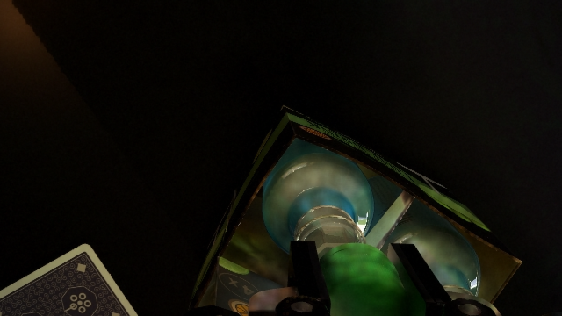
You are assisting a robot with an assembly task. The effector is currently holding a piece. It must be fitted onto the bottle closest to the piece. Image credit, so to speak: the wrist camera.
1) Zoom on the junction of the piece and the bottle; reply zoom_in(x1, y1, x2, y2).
zoom_in(280, 146, 450, 316)
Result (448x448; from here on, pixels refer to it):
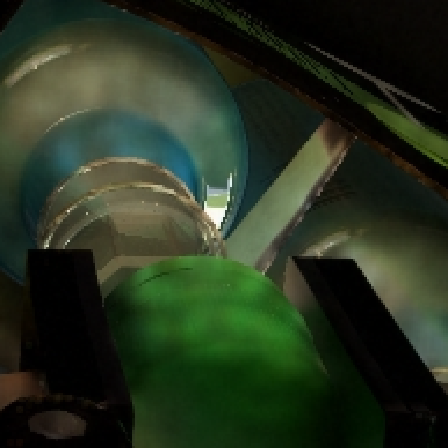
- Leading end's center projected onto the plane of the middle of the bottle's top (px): (180, 320)
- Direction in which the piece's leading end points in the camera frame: [-0.04, -0.29, 0.96]
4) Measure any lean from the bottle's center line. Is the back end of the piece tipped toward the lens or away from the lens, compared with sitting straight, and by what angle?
Away from the lens, 4.9°
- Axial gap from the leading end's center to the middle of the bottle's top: 9.7 mm
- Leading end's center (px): (191, 355)
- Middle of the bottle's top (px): (146, 332)
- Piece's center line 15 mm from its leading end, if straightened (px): (212, 417)
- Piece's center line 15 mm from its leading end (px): (216, 428)
